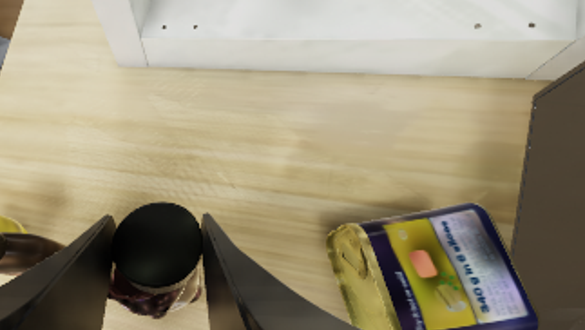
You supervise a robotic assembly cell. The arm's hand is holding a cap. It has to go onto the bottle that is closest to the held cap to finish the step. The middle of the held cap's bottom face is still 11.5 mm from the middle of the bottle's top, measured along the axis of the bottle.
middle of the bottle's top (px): (128, 266)
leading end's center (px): (158, 252)
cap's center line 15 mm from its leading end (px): (156, 243)
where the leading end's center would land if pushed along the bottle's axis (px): (162, 256)
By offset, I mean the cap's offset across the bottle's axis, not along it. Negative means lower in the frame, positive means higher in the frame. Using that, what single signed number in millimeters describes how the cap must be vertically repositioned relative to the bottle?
-4.5 mm
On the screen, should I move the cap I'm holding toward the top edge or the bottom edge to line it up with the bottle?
bottom
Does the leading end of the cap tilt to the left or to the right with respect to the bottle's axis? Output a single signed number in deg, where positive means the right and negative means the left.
-7
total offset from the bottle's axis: 18.5 mm
